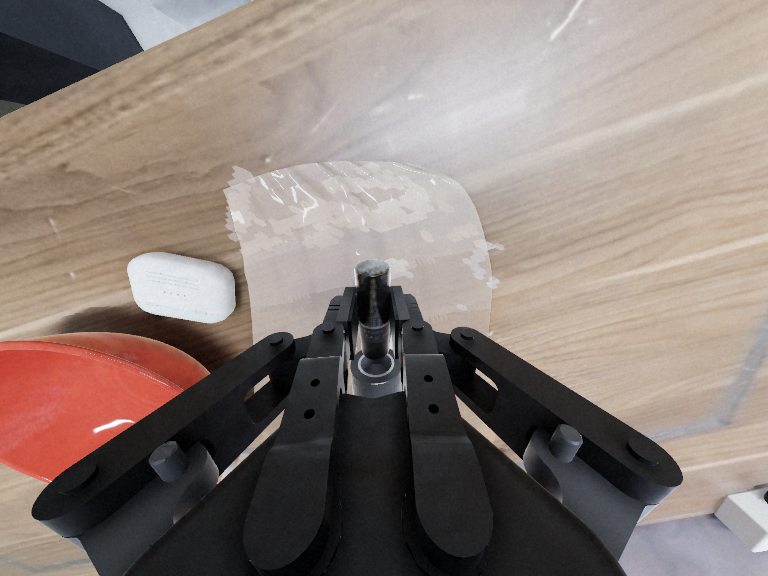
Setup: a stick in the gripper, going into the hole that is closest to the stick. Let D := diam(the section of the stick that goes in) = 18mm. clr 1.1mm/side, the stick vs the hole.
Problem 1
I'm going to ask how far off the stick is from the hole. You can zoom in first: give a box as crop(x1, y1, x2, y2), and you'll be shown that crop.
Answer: crop(280, 260, 440, 420)
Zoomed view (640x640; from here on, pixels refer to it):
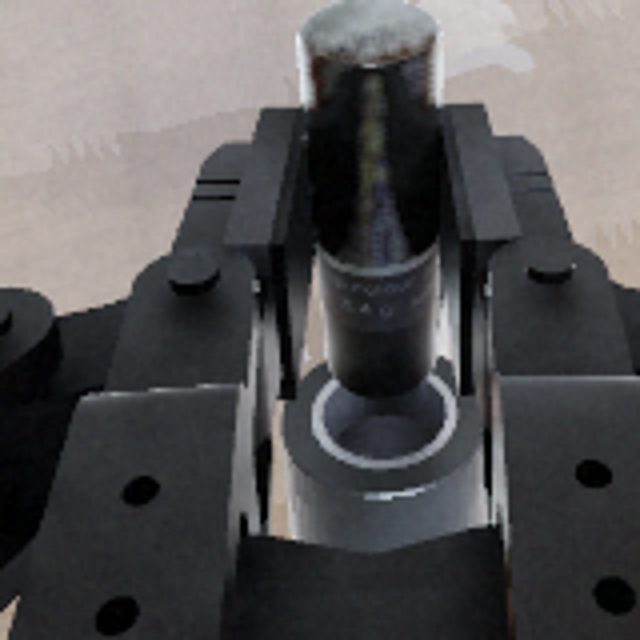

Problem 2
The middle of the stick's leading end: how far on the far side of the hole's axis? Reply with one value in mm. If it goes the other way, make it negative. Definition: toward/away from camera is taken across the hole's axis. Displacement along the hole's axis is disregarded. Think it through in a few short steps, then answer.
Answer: Leading end at x=381, y=357, hole at x=384, y=411
Gap along the axis ≈ 7.6 mm
Pushed straight in, it lands at x=383, y=393
Its miss has a component of 18.8 px farther from the camera
Scale that way ≈ 4.35 px/mm
Offset = 18.8 / 4.35 = 4.3 mm
Answer: 4.3

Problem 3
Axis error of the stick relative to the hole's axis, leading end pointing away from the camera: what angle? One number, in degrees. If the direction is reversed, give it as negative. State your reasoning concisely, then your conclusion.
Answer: If it were straight, the stick would be seen about 49° from end-on
It's seen about 41° from end-on
Its back end leans 49 - 41 = 8° closer to the camera, so its leading end points farther from the camera
Answer: 8

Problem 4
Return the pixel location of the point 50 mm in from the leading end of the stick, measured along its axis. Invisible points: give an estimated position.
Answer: x=372, y=104

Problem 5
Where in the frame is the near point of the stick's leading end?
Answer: x=383, y=402

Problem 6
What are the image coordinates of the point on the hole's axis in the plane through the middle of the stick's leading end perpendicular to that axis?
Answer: x=383, y=375
